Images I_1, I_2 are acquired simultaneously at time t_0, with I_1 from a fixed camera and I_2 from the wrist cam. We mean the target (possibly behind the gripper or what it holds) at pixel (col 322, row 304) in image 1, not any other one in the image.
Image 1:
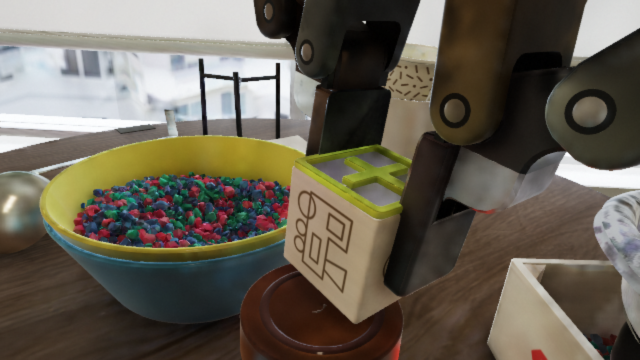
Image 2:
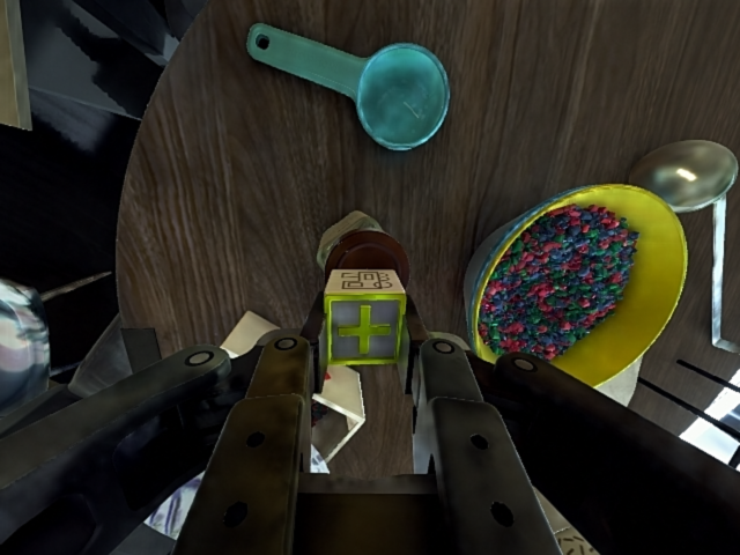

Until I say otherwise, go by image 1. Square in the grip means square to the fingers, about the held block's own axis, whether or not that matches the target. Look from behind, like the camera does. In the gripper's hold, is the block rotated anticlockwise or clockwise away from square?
It's rotated anticlockwise by 2 degrees.

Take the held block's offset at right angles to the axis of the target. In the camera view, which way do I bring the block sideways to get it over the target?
To the left

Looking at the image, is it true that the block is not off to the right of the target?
No

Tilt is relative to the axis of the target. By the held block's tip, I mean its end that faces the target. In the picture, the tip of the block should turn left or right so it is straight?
right

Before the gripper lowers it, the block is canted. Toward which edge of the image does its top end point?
Right

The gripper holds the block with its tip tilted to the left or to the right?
The tip is tilted to the left.

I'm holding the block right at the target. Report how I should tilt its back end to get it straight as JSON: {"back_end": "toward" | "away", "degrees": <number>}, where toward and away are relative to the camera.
{"back_end": "away", "degrees": 4}

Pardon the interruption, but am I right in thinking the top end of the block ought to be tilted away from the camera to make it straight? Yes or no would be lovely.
Yes

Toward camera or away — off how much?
3 mm away from the camera.
